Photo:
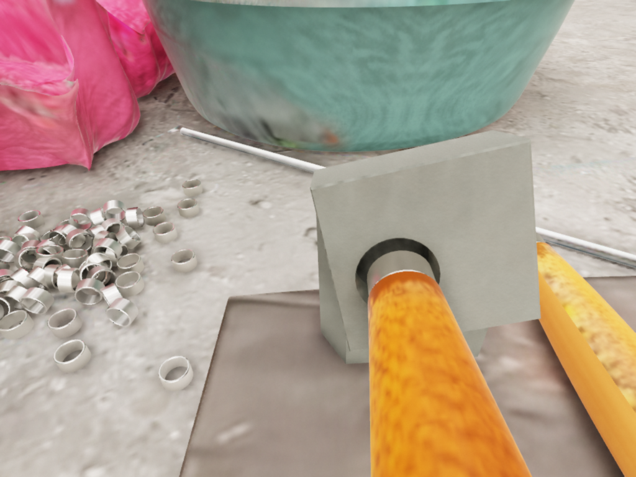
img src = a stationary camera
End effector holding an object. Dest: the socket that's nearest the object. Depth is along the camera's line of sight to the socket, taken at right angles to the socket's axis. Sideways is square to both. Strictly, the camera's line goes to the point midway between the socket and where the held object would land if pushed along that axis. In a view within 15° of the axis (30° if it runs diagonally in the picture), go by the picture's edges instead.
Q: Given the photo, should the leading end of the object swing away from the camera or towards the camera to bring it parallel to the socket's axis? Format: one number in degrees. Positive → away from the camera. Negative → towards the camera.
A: +11

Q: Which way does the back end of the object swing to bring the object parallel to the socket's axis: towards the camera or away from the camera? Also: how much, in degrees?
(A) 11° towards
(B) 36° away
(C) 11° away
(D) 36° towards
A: A

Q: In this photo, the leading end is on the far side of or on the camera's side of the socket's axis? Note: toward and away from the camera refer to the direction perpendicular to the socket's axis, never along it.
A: camera's side

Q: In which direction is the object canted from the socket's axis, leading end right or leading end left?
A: right

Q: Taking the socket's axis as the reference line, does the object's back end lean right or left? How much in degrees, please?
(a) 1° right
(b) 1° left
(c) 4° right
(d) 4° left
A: d

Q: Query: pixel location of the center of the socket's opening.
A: x=397, y=277

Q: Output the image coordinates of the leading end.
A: x=398, y=273

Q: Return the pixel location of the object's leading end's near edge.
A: x=389, y=249

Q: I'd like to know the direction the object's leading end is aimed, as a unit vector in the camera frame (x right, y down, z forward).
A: [0.03, -0.52, 0.85]

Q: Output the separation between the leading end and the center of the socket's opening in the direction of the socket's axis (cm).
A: 0.31

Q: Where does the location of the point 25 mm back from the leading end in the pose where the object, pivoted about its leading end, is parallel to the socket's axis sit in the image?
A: x=415, y=322

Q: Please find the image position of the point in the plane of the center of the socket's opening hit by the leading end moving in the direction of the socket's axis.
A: x=396, y=269
